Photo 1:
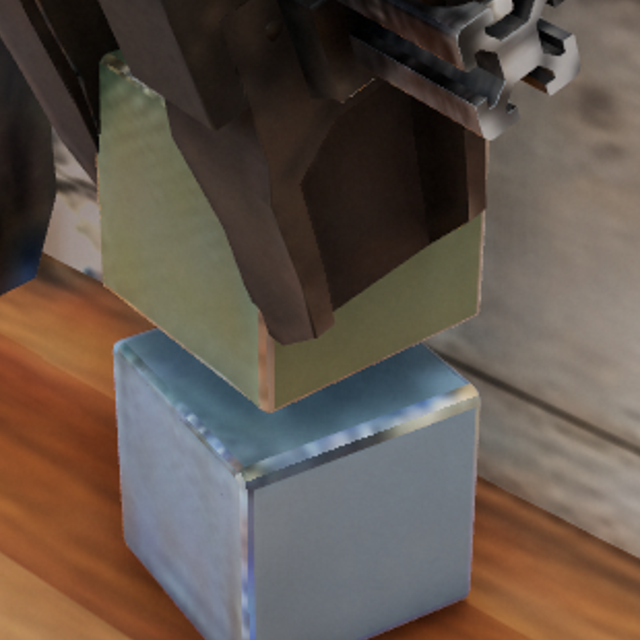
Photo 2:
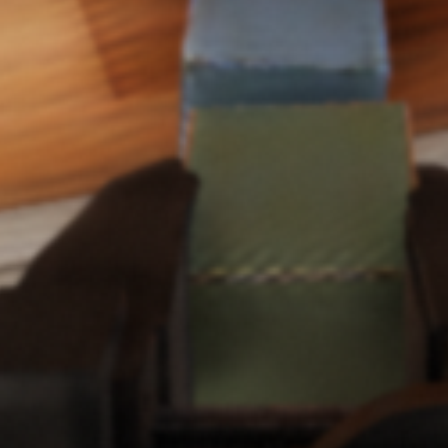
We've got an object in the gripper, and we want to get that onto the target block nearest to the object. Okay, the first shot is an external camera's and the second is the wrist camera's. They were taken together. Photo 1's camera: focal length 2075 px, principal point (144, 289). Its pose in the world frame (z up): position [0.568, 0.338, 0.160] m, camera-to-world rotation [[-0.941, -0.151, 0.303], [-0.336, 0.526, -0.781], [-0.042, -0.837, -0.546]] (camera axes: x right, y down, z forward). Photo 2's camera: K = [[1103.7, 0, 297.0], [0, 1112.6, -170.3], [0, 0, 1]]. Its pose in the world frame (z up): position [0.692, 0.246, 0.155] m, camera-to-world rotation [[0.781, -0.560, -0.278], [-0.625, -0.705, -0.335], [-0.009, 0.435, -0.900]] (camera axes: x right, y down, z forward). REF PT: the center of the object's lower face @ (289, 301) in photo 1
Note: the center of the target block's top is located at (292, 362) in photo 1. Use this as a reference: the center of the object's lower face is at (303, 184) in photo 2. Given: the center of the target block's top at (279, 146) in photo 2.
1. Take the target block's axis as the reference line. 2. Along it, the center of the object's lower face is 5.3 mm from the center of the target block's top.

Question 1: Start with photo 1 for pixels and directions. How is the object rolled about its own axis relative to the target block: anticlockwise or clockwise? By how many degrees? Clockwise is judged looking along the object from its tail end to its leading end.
7° anticlockwise
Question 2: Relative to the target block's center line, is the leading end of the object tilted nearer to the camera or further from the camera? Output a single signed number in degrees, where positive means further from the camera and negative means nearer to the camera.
+1
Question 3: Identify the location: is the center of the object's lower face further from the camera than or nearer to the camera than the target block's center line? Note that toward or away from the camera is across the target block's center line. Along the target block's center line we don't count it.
further
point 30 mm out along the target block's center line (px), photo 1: (291, 117)
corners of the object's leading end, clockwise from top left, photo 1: (100, 287), (310, 201), (485, 315), (265, 417)
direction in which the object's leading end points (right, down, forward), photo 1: [0.04, 0.83, 0.55]
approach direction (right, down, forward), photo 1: [0.04, 0.84, 0.55]
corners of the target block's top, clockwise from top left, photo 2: (179, 58), (391, 70), (371, 228), (176, 218)
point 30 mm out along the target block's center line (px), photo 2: (274, 319)
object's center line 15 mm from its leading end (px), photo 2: (302, 268)
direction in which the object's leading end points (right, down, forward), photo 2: [0.02, -0.43, 0.90]
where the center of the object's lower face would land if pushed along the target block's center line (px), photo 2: (303, 158)
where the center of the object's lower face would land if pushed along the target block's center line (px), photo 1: (289, 341)
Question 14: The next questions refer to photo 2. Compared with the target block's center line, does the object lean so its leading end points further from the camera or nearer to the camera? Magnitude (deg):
0°
